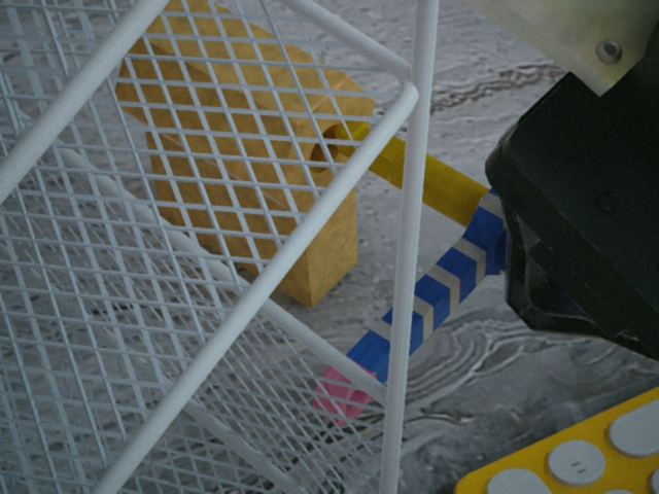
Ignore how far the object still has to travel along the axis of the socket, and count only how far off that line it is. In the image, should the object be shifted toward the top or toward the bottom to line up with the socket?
Toward the bottom

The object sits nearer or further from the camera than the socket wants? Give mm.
Further, 2.1 mm.

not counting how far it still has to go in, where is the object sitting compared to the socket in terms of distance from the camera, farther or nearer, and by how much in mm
farther, 2.1 mm

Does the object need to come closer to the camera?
Yes.
